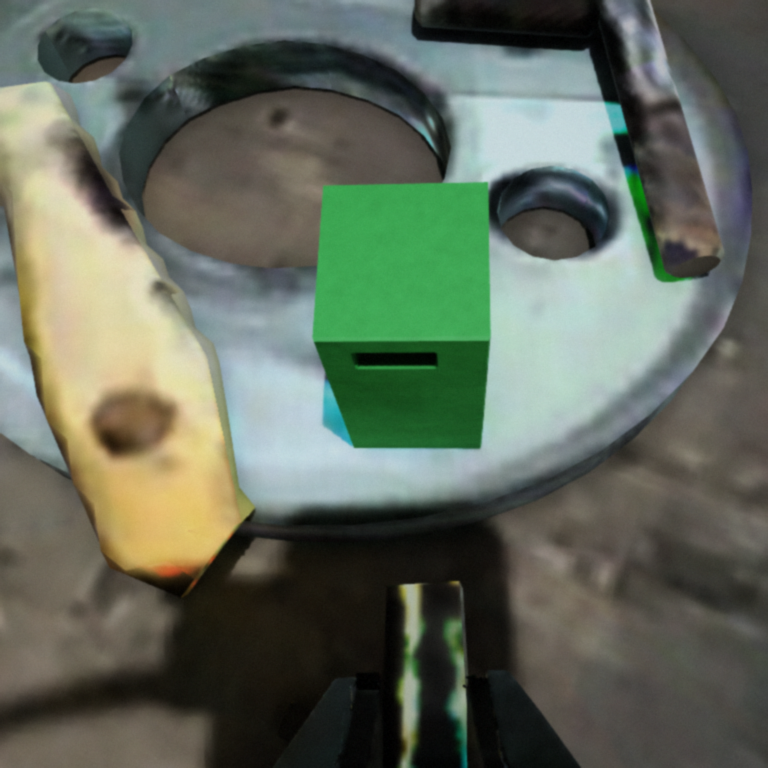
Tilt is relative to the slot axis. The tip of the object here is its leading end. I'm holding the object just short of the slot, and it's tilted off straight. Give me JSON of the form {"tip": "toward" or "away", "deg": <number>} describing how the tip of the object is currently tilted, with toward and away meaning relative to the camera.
{"tip": "away", "deg": 10}
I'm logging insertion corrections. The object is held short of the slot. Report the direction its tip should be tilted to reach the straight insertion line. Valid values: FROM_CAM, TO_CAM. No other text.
TO_CAM
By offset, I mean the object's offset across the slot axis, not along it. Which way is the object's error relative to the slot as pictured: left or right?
Right
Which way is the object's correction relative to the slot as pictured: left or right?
Left
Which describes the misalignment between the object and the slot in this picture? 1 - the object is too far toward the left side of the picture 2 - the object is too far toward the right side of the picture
2
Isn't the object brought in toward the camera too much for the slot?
No
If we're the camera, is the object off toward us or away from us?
away from us
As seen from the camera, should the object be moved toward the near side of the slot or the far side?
near
